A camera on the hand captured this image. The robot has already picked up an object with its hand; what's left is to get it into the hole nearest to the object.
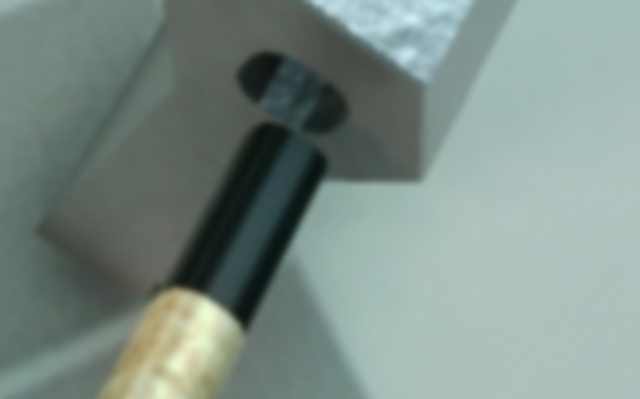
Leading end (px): (286, 151)
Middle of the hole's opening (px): (292, 94)
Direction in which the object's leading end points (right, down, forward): [0.40, -0.74, 0.53]
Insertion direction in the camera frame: [0.46, -0.81, 0.38]
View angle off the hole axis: 60°
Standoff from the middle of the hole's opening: 6.0 mm
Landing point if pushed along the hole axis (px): (316, 96)
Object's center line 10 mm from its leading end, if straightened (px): (232, 248)
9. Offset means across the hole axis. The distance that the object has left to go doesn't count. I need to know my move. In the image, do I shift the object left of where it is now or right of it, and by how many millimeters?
Left of it, 1.9 mm
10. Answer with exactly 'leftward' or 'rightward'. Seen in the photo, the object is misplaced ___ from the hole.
rightward
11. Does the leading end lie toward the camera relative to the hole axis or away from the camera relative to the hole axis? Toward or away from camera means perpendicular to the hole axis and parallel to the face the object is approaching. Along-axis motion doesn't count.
Toward
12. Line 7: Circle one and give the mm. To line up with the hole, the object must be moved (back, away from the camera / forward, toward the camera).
Back, away from the camera, 1.6 mm
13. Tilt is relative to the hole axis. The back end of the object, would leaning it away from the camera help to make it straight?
Yes
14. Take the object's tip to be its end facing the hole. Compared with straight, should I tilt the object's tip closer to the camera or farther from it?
Closer to the camera.
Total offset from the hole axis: 2.5 mm
